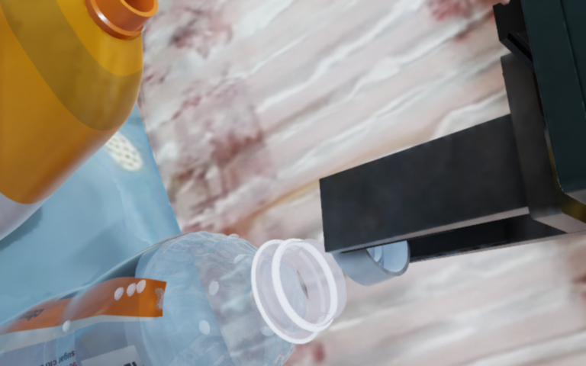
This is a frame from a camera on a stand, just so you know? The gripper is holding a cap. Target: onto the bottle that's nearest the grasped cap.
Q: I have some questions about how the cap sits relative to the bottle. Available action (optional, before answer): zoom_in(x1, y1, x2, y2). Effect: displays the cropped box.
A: zoom_in(210, 126, 450, 366)
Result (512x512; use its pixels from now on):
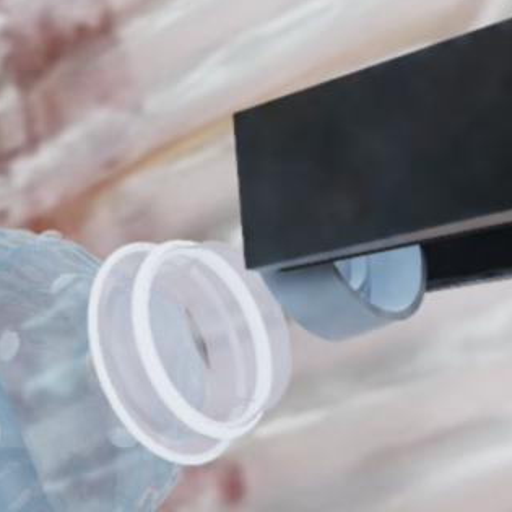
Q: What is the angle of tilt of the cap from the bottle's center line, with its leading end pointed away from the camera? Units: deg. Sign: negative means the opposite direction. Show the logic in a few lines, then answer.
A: If it were straight, the cap would be seen about 60° from end-on
It's seen about 59° from end-on
Its back end leans 60 - 59 = 1° toward the camera, so its leading end points away from the camera
Answer: +1
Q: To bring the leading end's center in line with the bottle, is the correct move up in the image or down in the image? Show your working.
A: Leading end at [304, 242], bottle at [236, 324]
Gap along the axis ≈ 17.4 mm
Pushed straight on, it lands at [223, 277]
Its miss has a component of 47.9 px up in the image
Scale that way ≈ 5.94 px/mm
Offset = 47.9 / 5.94 = 8.1 mm
Answer: down
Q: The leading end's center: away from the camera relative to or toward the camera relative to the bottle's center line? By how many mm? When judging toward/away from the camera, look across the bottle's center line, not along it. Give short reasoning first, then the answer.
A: Leading end at [304, 242], bottle at [236, 324]
Gap along the axis ≈ 17.4 mm
Pushed straight on, it lands at [223, 277]
Its miss has a component of 6.3 px away from the camera
Scale that way ≈ 3.33 px/mm
Offset = 6.3 / 3.33 = 1.9 mm
Answer: away, 1.9 mm
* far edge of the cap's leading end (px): [351, 225]
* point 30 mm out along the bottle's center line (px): [383, 265]
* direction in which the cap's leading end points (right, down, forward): [-0.73, 0.40, 0.55]
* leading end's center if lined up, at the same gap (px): [318, 291]
